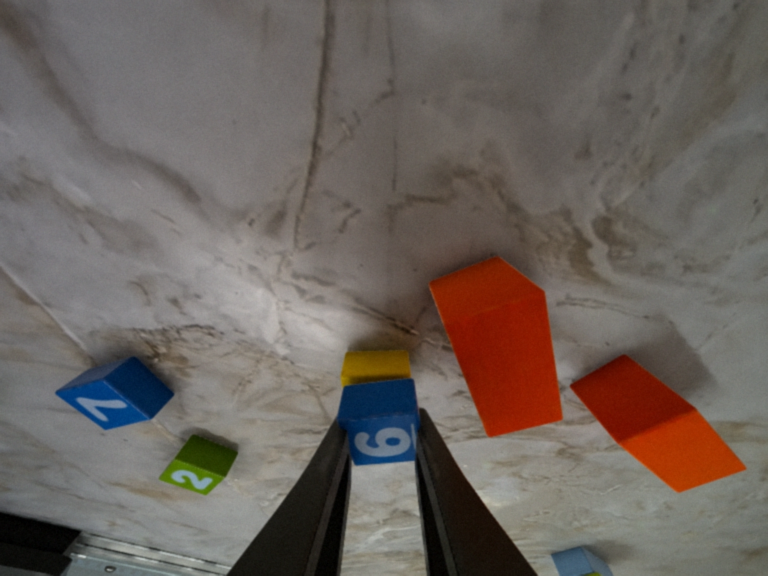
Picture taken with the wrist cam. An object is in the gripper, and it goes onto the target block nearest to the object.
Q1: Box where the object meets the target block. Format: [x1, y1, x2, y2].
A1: [320, 310, 490, 480]
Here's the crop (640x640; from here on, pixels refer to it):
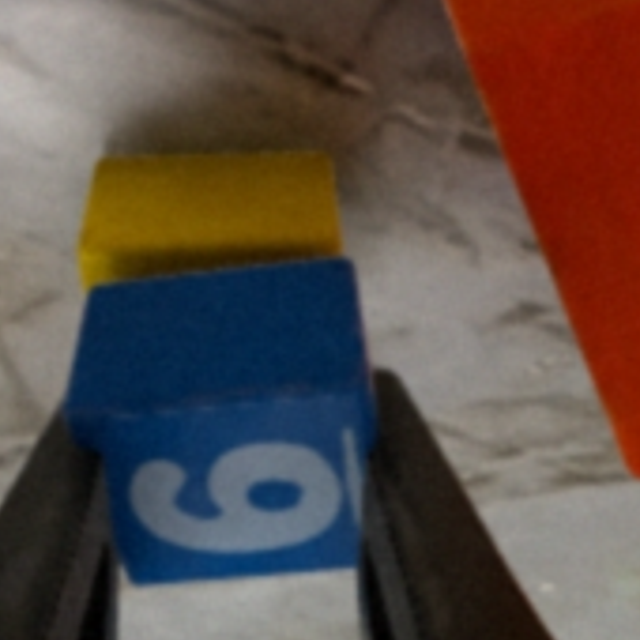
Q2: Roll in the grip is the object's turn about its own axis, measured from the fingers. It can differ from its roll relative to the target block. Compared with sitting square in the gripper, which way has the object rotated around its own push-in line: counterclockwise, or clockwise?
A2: It has rotated counterclockwise, by 9 degrees.
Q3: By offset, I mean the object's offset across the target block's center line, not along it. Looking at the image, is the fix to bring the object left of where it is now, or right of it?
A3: The fix is to bring it left.
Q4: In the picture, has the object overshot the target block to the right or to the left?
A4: It has overshot to the right.
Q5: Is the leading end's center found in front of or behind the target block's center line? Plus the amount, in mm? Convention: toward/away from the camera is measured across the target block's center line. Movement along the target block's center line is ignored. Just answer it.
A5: in front, 2 mm
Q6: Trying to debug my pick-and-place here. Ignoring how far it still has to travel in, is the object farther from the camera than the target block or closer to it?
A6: Closer
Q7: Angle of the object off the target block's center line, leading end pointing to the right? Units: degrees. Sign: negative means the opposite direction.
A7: 1
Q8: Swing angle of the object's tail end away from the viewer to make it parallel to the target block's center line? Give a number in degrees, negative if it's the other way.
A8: 1
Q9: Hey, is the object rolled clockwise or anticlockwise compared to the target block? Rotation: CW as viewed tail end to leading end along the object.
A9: anticlockwise
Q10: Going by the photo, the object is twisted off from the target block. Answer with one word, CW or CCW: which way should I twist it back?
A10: CW
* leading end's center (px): x=240, y=356
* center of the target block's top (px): x=213, y=338
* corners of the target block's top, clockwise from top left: x=72, y=251, x=342, y=245, x=338, y=415, x=101, y=420
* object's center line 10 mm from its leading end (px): x=239, y=445
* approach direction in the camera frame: [0.00, -0.45, 0.89]
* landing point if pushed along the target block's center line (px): x=240, y=329
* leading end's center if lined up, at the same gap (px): x=213, y=366
